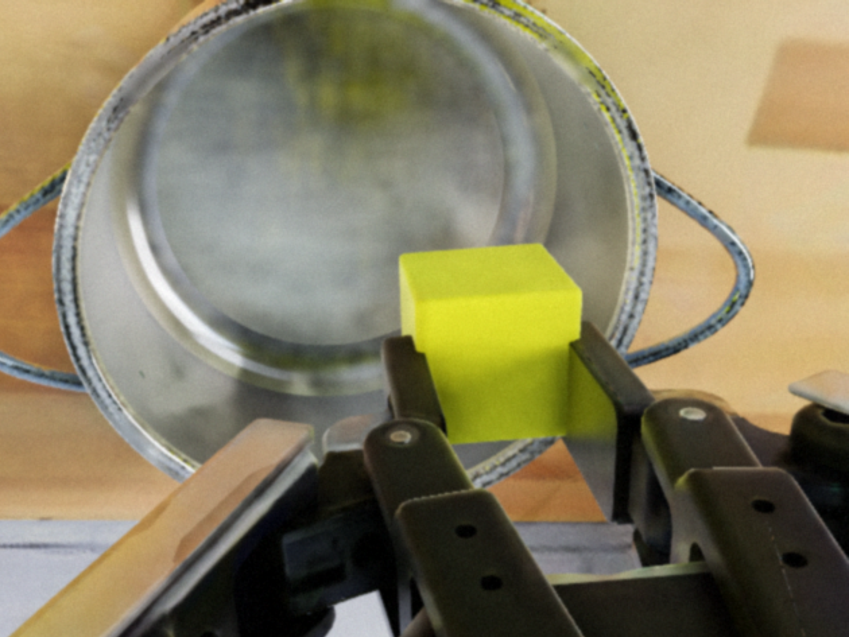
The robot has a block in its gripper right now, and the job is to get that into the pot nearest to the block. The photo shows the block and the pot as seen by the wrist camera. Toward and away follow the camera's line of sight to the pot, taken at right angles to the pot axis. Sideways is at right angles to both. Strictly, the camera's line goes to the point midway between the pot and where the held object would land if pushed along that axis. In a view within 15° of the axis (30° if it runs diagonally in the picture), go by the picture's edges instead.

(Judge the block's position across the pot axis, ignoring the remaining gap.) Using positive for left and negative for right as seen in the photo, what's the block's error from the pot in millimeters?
-19.5 mm
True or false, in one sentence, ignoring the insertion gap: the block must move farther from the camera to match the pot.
False, it must not move farther from the camera.
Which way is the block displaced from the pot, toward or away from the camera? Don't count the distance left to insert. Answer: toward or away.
away
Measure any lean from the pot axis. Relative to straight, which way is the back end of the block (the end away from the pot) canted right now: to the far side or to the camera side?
Camera side
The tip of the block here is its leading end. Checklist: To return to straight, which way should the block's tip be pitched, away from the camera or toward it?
The tip should be pitched 8° toward the camera.
